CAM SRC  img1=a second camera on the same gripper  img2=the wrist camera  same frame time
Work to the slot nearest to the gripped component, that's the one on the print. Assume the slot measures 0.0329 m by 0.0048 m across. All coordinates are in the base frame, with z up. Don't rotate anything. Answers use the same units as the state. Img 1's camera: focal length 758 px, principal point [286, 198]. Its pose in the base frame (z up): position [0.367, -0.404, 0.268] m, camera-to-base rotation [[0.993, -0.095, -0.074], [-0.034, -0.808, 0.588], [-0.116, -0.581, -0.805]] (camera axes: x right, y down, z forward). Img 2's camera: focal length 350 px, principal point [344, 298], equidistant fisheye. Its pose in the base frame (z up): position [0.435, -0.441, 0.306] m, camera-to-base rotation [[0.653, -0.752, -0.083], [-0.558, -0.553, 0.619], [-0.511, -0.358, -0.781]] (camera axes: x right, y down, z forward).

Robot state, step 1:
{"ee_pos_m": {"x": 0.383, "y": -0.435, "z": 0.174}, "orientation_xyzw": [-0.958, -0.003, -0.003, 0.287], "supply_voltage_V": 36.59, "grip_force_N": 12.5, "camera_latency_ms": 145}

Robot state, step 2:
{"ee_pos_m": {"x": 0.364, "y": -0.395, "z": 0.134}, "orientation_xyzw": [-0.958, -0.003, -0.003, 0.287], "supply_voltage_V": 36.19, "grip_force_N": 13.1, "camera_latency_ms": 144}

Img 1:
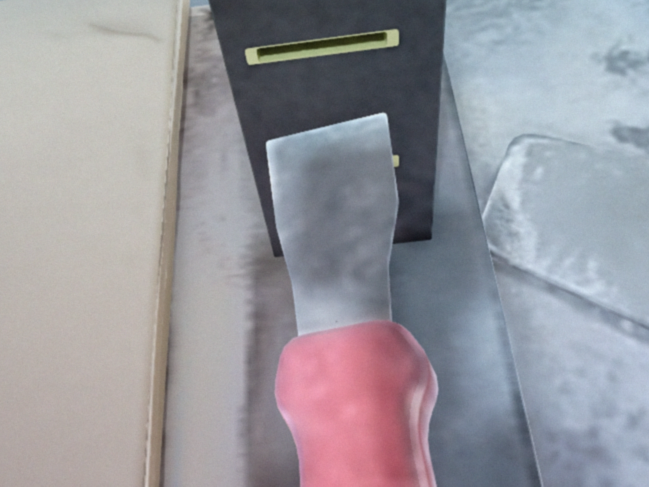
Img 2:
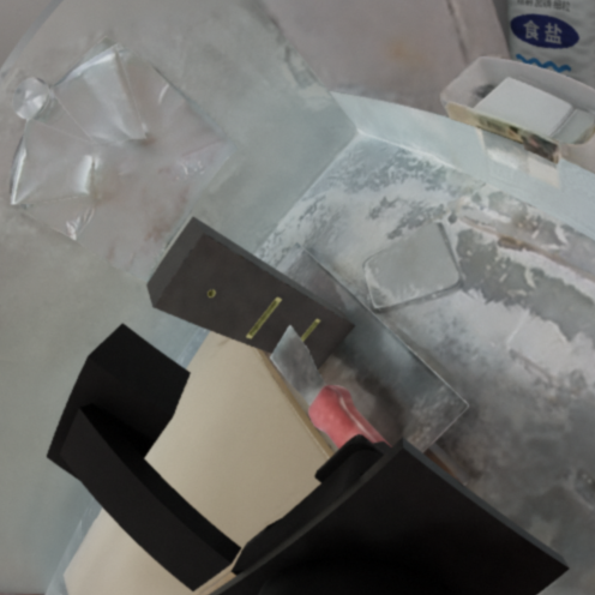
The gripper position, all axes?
{"x": 0.364, "y": -0.395, "z": 0.134}
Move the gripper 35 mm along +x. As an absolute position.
{"x": 0.399, "y": -0.395, "z": 0.134}
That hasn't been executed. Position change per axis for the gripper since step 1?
{"x": -0.019, "y": 0.040, "z": -0.040}
